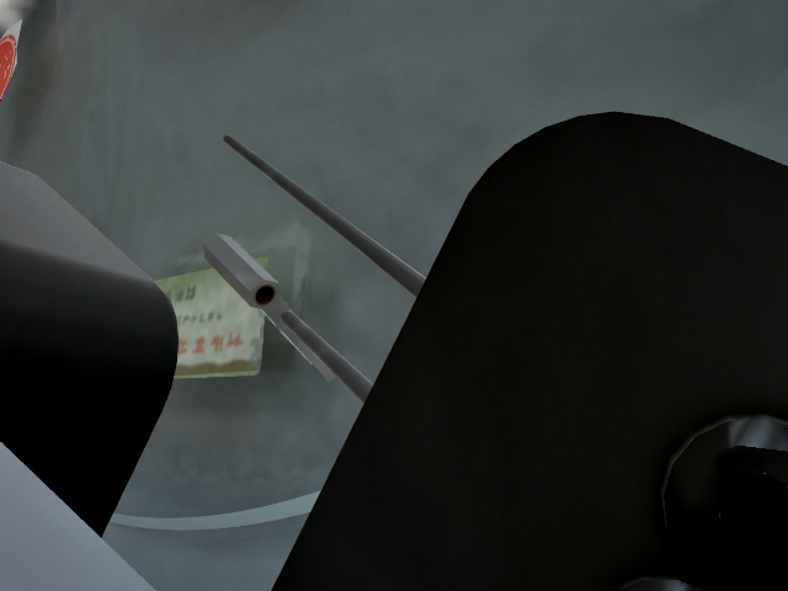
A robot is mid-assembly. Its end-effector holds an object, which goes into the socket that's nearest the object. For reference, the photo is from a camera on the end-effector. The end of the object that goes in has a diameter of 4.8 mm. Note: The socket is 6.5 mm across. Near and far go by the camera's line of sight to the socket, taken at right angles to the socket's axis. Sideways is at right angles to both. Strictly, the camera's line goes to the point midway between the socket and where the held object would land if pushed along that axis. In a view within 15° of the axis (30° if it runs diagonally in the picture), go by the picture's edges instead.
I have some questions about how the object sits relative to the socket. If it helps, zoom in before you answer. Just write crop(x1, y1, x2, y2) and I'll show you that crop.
crop(230, 250, 370, 390)
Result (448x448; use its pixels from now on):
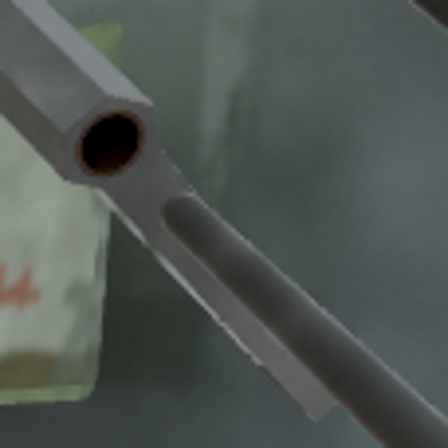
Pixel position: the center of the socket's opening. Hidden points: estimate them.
(110, 143)
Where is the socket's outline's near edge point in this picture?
(92, 125)
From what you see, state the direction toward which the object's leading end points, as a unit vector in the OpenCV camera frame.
[-0.46, -0.31, 0.84]
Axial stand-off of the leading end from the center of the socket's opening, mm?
14.8 mm
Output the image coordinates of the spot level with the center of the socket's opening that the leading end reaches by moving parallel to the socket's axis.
(109, 141)
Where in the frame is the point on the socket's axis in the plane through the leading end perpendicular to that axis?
(178, 211)
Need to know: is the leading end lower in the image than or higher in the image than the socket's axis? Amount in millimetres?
Higher, 0.1 mm
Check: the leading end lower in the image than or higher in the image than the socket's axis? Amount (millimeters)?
Higher, 0.1 mm
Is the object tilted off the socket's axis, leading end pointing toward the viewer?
No
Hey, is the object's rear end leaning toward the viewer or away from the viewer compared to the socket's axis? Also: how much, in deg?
Toward, 12.7°
